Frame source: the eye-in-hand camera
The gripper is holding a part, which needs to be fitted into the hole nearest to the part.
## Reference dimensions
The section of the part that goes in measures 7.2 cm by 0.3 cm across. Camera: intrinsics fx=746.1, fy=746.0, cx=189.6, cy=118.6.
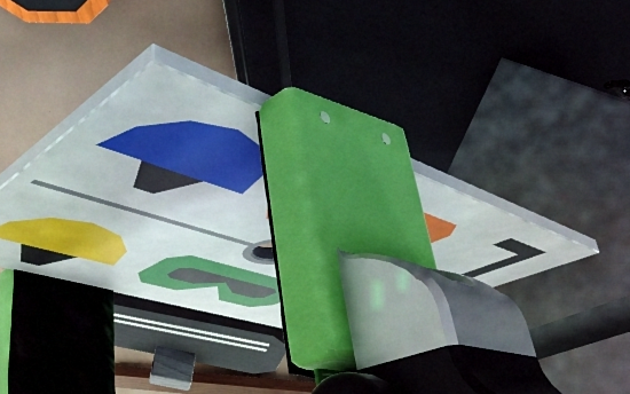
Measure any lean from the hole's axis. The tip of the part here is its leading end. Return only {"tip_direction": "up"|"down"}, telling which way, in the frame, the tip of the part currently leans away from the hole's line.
{"tip_direction": "up"}
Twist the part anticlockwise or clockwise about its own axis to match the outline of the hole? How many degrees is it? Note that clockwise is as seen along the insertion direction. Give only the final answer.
0°
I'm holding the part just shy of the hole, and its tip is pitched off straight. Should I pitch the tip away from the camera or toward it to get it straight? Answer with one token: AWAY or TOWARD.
TOWARD
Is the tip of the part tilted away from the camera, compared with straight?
Yes
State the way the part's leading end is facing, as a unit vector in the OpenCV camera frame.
[0.79, 0.31, 0.54]
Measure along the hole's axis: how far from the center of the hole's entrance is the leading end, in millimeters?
32 mm
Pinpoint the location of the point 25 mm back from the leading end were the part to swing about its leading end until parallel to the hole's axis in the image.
(363, 255)
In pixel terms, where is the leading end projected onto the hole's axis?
(449, 295)
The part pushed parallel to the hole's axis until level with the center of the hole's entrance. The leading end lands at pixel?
(542, 341)
